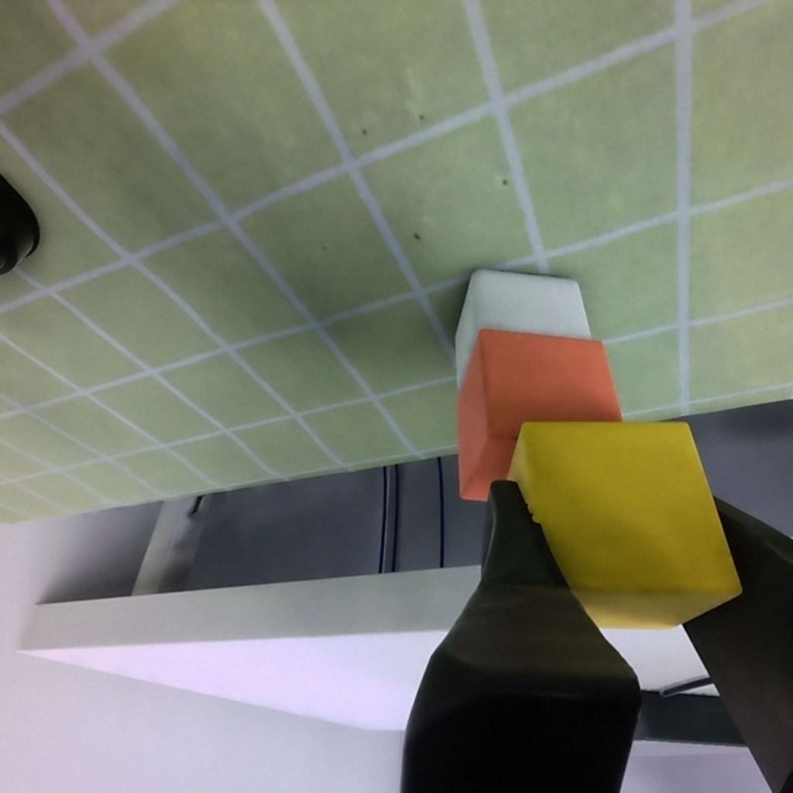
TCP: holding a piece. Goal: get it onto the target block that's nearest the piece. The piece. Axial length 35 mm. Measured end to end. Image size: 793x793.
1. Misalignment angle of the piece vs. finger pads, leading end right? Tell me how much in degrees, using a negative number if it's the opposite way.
0
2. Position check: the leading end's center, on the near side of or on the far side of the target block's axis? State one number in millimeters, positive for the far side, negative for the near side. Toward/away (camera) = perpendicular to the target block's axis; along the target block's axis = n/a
-12
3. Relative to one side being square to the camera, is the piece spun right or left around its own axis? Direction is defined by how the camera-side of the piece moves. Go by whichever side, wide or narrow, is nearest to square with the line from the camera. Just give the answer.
right
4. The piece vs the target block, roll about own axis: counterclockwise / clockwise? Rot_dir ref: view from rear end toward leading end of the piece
counterclockwise
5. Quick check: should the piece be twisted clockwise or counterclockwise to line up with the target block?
clockwise
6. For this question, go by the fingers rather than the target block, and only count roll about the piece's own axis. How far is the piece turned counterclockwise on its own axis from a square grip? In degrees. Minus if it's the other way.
4
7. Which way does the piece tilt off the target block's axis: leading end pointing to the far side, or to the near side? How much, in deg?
near side, 3°
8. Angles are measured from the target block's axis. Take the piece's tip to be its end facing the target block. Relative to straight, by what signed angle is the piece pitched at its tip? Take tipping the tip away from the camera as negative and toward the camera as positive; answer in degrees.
+3°
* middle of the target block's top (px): (537, 477)
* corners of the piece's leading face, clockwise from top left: (522, 419), (688, 419), (636, 487), (503, 486)
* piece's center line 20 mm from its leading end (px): (600, 539)
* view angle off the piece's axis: 63°
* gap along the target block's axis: 2 mm
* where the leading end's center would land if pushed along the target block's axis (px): (583, 448)
